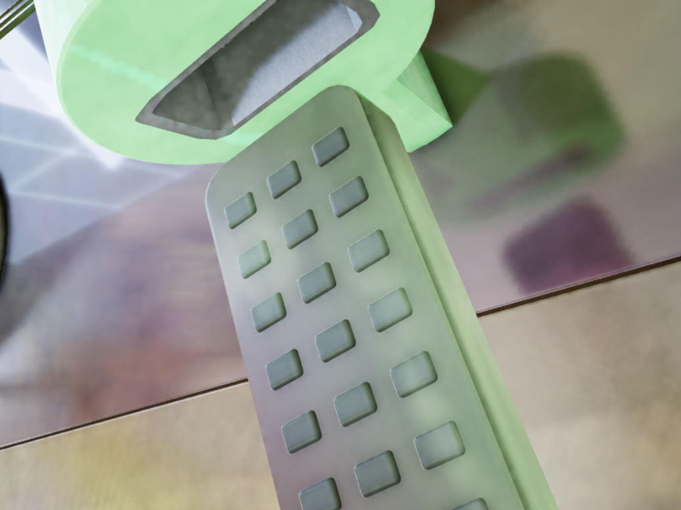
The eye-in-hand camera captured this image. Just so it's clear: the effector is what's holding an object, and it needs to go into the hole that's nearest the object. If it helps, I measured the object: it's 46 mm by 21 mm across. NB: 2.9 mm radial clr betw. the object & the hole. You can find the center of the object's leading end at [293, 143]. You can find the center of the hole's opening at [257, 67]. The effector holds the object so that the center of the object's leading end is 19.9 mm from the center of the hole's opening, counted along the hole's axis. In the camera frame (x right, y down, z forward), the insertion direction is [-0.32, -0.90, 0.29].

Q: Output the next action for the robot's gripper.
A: Tilt the object's tail end 11° farther from the camera, pivoting on its leading end. Roll it 4° counterclockwise, as seen from its tail end. Shift the object 2 mm left and 4 mm closer to the camera. Then guide it straight in.
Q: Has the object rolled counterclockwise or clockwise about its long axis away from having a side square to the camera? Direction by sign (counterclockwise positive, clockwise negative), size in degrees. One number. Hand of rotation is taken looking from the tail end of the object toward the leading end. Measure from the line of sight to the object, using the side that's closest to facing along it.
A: 28
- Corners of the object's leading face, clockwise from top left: [206, 174], [335, 76], [380, 112], [257, 198]
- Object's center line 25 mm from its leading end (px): [322, 230]
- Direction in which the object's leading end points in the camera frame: [-0.29, -0.84, 0.46]
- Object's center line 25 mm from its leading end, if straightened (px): [327, 237]
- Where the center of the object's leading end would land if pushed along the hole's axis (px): [268, 73]
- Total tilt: 11°
